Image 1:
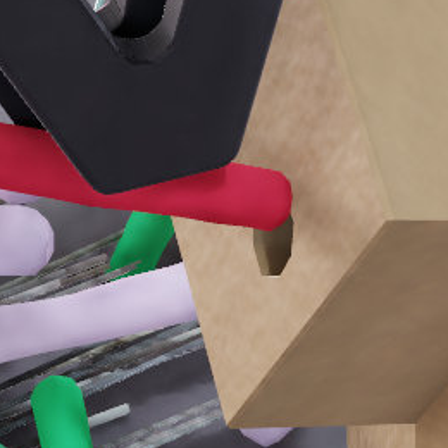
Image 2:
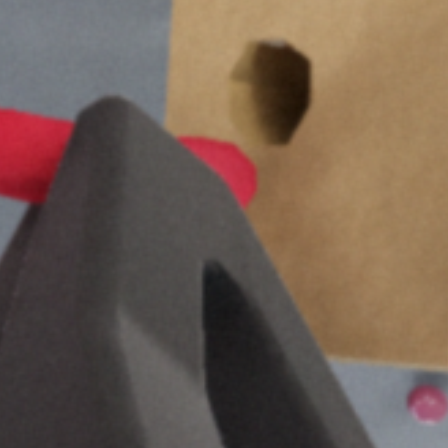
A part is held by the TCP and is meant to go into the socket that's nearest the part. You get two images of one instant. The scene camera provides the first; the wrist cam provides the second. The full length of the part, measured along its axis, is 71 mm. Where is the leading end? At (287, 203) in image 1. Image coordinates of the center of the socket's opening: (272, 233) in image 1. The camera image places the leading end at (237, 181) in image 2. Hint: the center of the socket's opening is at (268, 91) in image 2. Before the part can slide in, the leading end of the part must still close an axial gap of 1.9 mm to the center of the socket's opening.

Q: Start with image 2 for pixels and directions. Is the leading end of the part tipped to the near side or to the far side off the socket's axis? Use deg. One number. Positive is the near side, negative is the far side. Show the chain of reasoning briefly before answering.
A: If it were straight, the part would be seen about 41° from end-on
It's seen about 31° from end-on
Its back end leans 41 - 31 = 10° to the near side, so its leading end points to the far side
=> -10
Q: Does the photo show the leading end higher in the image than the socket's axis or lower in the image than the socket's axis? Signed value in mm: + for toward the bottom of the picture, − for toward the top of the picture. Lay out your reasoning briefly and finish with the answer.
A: Leading end at (237, 181), socket at (268, 91)
Gap along the axis ≈ 1.9 mm
Pushed straight in, it lands at (252, 183)
Its miss has a component of 93.4 px toward the bottom of the picture
Scale that way ≈ 12.29 px/mm
Offset = 93.4 / 12.29 = 7.6 mm
=> 7.6
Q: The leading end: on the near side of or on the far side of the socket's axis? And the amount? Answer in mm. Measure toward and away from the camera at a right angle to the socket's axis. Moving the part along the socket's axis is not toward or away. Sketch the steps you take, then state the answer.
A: Image 2: leading end at (237, 181), socket at (268, 91)
Image 1: leading end at (287, 203), socket at (272, 233)
Let g be the gap along the axis, d the offset away from image 2's camera, and s the offset downward in image 2
s ≈ 7.6 mm
In image 2 it looks 1.3 mm out along the axis: 0.65 g + 0.76 d - 0.03 s = 1.3
In image 1 it looks -1.5 mm out along the axis: 0.89 g - 0.19 d - 0.42 s = -1.5
Solving: g = 2.0 mm, d = 0.3 mm
=> far side, 0.3 mm
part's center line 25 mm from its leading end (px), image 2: (60, 150)
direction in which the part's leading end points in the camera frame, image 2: [0.57, 0.23, 0.79]
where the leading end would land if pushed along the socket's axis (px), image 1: (304, 203)
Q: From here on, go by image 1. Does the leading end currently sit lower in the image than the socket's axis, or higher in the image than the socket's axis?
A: higher
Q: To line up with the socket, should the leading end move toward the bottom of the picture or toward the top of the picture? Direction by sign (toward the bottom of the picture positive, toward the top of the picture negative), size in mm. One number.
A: 3.0
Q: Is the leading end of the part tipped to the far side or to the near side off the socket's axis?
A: near side
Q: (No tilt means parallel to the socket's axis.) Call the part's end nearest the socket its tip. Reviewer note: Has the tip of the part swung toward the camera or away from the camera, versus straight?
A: The tip has swung 6° toward the camera.
